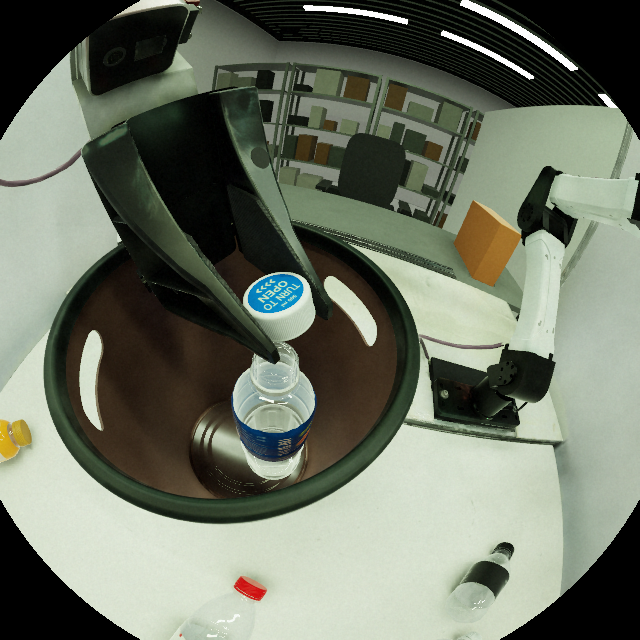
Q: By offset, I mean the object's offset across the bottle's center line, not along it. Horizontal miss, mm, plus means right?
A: 1 mm
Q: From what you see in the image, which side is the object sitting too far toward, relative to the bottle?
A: The right
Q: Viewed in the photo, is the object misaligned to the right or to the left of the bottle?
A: Right
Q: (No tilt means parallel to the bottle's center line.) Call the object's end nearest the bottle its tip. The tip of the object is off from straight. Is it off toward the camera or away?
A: away
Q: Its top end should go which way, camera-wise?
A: Away from the camera.
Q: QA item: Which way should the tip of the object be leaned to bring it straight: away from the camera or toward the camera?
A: The tip should be leaned 4° toward the camera.
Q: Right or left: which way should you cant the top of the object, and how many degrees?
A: Right, 17 degrees
